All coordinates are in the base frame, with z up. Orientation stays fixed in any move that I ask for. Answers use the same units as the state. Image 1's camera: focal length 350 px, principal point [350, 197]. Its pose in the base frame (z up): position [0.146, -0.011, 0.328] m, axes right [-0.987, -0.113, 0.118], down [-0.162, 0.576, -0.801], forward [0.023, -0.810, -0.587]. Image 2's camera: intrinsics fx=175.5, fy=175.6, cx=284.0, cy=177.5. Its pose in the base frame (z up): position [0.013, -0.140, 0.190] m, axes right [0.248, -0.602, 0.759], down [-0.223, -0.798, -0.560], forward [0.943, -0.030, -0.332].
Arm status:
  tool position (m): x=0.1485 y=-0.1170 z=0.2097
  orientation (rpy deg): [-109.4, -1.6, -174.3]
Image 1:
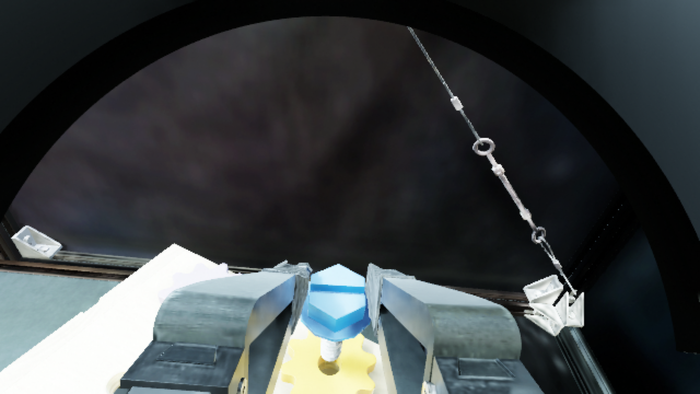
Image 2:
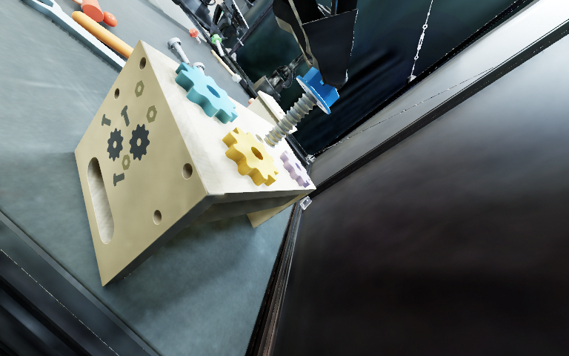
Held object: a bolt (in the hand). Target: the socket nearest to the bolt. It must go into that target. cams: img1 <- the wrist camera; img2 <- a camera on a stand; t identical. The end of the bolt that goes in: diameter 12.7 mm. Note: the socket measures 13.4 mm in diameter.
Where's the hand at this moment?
x=0.1485 y=-0.1170 z=0.2097
